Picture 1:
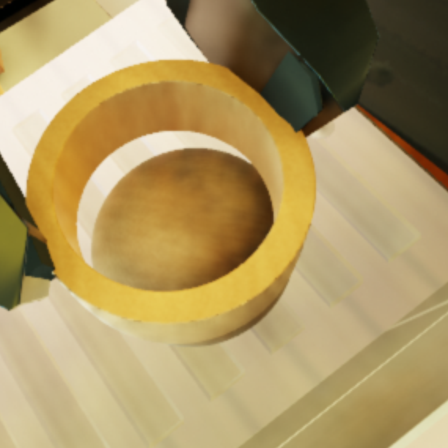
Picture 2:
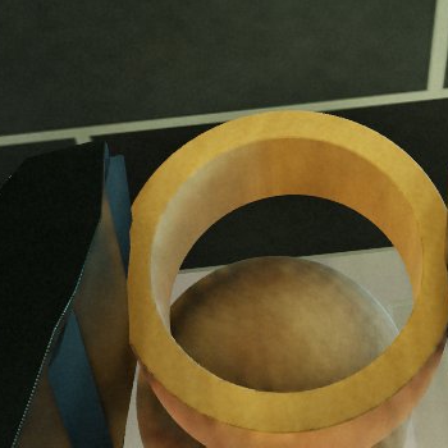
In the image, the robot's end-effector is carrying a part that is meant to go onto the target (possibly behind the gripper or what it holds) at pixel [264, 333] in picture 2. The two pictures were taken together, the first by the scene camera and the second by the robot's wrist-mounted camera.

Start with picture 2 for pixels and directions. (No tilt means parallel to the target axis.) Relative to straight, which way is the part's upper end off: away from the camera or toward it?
Its upper end is off toward the camera.

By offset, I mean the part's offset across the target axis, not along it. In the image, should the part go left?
Yes

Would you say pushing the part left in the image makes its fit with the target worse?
No

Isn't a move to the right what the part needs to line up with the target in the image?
No
